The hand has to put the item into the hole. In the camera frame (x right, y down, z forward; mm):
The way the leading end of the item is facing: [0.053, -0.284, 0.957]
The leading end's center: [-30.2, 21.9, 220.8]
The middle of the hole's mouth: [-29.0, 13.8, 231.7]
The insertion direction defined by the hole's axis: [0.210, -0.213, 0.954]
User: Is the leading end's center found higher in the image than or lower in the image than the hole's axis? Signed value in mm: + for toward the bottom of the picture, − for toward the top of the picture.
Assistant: 5.5
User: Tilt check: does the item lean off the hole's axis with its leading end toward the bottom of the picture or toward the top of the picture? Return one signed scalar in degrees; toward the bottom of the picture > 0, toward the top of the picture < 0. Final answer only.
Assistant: -4
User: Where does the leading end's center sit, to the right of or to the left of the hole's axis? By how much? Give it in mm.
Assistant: Right, 1.5 mm
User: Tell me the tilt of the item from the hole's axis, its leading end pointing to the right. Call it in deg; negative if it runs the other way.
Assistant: -9
